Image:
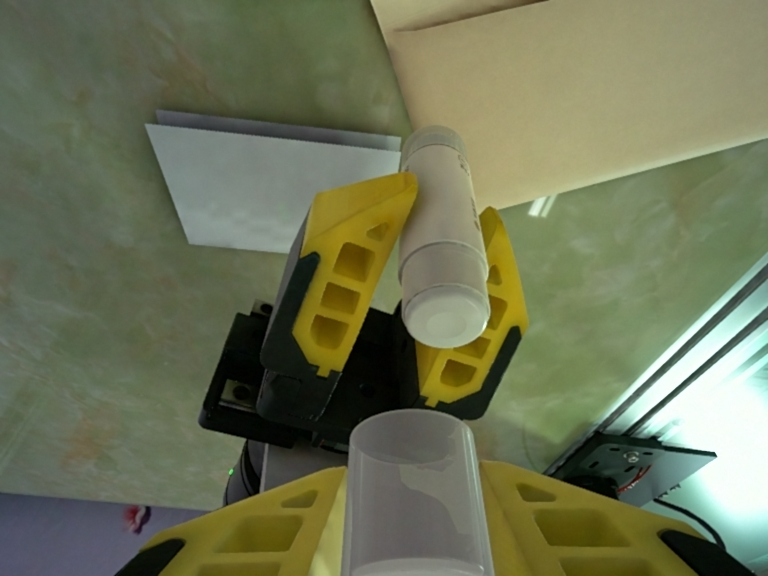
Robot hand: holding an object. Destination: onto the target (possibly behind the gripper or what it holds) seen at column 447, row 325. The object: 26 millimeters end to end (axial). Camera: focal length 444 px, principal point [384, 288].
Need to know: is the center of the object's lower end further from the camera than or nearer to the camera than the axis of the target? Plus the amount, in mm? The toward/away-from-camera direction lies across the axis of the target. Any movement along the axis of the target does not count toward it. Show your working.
Leading end at [411, 439], target at [447, 325]
Gap along the axis ≈ 29.1 mm
Pushed straight on, it lands at [409, 332]
Its miss has a component of 4.6 px further from the camera
Scale that way ≈ 2.59 px/mm
Offset = 4.6 / 2.59 = 1.8 mm
Final answer: 1.8 mm further
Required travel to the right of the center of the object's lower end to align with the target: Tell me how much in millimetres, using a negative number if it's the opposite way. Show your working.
Leading end at [411, 439], target at [447, 325]
Gap along the axis ≈ 29.1 mm
Pushed straight on, it lands at [409, 332]
Its miss has a component of 38.7 px to the left
Scale that way ≈ 3.98 px/mm
Offset = 38.7 / 3.98 = 9.7 mm
Final answer: 9.7
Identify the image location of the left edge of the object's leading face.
[350, 442]
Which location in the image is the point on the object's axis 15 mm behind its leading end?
[414, 517]
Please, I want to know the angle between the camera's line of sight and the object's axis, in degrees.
64
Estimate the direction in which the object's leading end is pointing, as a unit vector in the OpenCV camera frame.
[0.01, -0.71, 0.71]
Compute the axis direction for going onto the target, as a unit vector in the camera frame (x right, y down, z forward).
[0.02, -0.69, 0.72]
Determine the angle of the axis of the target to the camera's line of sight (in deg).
49
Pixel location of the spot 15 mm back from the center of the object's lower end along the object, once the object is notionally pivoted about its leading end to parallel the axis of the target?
[413, 516]
